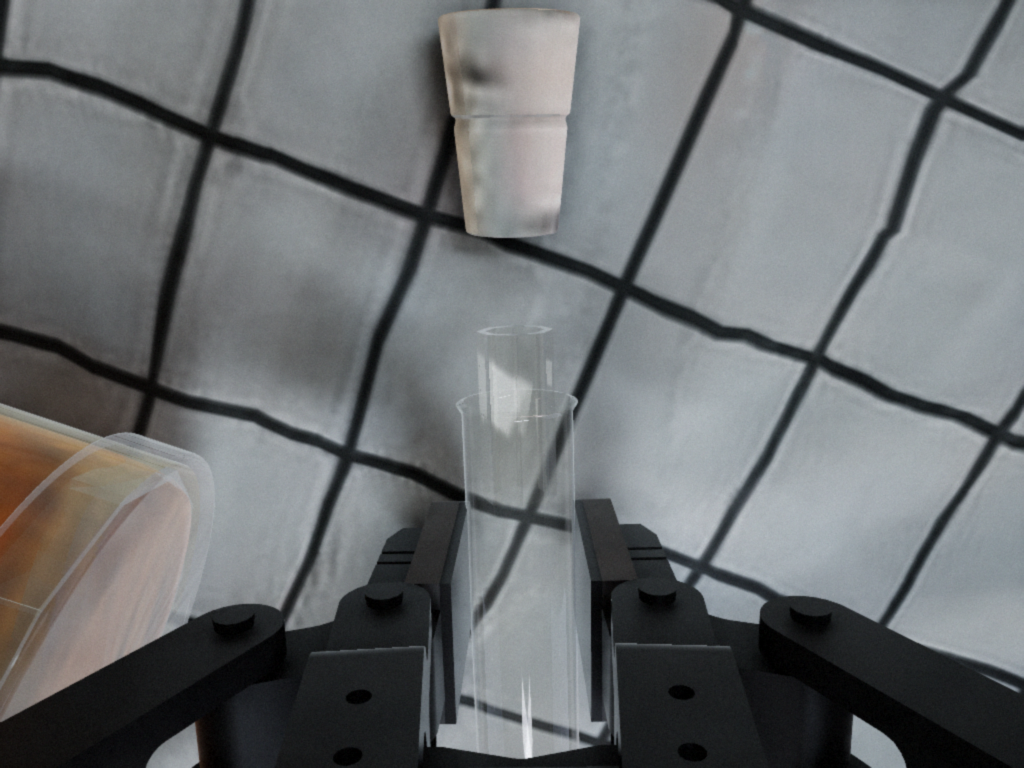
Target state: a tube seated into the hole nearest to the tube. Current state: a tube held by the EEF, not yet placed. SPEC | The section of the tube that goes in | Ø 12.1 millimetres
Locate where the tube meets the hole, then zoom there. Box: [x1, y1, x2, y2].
[240, 150, 750, 660]
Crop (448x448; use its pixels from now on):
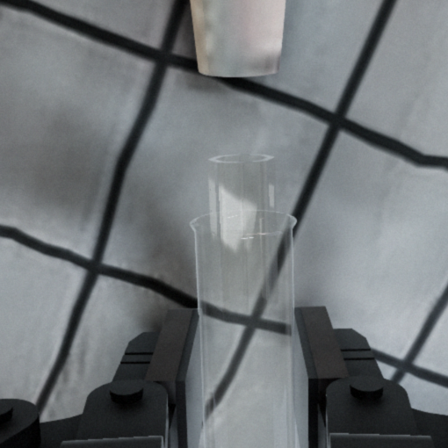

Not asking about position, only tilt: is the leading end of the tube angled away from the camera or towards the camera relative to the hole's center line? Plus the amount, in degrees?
away, 6°

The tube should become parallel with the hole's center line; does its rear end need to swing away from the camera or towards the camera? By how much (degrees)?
away, 6°

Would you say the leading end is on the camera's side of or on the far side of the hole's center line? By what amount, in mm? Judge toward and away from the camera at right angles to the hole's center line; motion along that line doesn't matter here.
far side, 2.2 mm

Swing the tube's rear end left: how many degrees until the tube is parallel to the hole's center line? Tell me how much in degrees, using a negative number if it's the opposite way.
1
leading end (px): [241, 158]
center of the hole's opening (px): [238, 71]
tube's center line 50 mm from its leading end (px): [249, 399]
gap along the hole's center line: 16.8 mm
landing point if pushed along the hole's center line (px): [240, 70]
